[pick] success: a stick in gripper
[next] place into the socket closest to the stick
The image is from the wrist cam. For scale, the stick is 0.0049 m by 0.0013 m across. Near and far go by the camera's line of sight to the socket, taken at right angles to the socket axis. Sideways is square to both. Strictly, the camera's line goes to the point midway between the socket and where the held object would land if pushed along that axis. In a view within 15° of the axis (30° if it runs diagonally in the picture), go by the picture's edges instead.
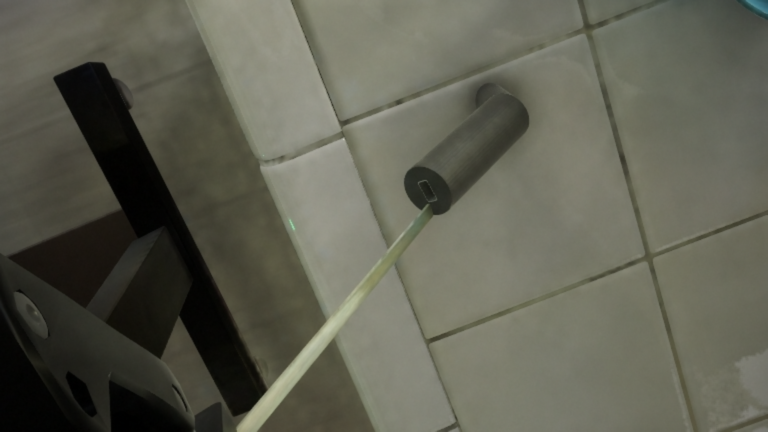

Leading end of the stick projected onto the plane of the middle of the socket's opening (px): (432, 207)
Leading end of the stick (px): (430, 209)
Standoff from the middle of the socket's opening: 1.4 mm
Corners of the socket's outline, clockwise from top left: (418, 182), (426, 180), (437, 199), (428, 201)
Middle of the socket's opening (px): (427, 191)
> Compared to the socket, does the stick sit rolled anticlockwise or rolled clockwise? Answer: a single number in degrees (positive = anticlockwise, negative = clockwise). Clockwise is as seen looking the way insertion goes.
-14
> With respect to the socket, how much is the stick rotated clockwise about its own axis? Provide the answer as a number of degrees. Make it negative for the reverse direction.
14
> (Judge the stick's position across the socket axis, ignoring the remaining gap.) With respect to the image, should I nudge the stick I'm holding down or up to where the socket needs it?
up
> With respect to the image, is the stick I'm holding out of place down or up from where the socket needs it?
down
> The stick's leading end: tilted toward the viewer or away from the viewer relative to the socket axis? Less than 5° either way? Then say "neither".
Away
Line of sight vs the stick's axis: 34°
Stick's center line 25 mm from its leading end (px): (402, 243)
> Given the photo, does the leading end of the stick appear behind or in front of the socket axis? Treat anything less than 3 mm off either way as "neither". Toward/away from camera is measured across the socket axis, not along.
Behind
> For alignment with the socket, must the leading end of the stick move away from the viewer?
No
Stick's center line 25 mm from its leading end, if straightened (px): (391, 248)
